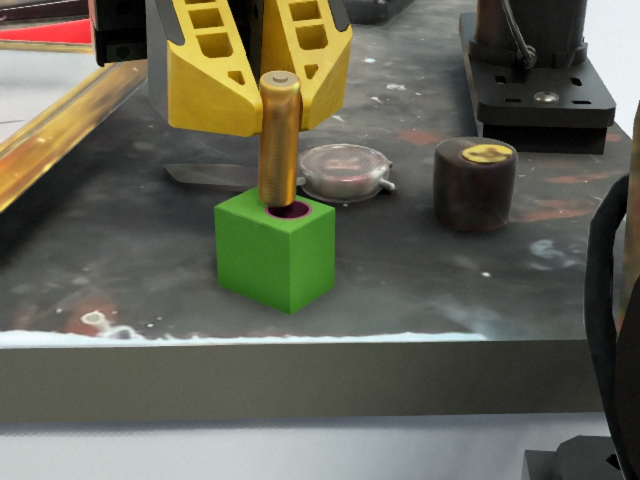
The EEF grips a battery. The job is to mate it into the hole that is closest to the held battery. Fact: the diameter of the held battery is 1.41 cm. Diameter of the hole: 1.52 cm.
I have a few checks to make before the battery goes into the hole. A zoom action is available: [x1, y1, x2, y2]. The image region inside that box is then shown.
[180, 30, 390, 240]
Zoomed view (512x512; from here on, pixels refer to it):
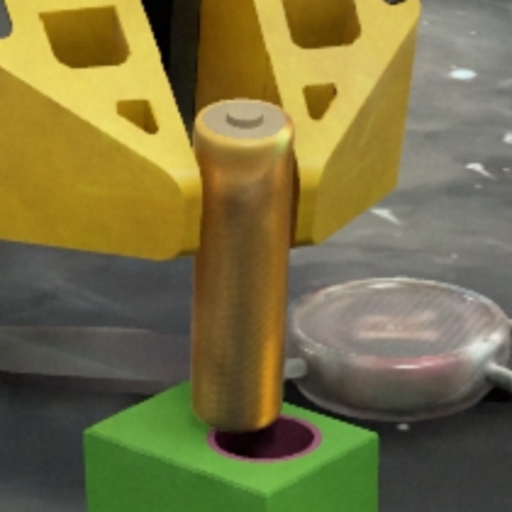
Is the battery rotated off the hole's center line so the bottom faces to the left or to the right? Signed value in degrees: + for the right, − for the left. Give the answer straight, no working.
-2.3
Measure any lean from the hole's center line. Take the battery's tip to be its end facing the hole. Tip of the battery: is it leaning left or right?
Left.
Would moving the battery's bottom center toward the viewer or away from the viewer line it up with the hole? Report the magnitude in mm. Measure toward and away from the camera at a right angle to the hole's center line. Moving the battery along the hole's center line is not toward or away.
toward, 6 mm
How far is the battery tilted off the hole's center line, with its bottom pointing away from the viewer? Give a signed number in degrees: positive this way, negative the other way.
9.8
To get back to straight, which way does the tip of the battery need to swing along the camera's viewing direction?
Toward the camera
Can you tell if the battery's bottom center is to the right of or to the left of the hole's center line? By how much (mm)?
left, 4 mm
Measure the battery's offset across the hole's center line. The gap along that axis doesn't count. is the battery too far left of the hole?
yes
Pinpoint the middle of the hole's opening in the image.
[264, 437]
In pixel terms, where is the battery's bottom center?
[236, 408]
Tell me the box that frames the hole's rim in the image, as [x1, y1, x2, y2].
[214, 416, 314, 459]
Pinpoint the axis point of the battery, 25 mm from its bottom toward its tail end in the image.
[240, 267]
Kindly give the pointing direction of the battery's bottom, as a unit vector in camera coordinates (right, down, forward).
[-0.05, 0.80, 0.60]
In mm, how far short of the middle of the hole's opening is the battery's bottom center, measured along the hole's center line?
2 mm
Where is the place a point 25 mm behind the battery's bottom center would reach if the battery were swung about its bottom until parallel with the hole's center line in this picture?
[233, 255]
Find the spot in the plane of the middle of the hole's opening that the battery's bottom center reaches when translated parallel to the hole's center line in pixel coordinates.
[236, 420]
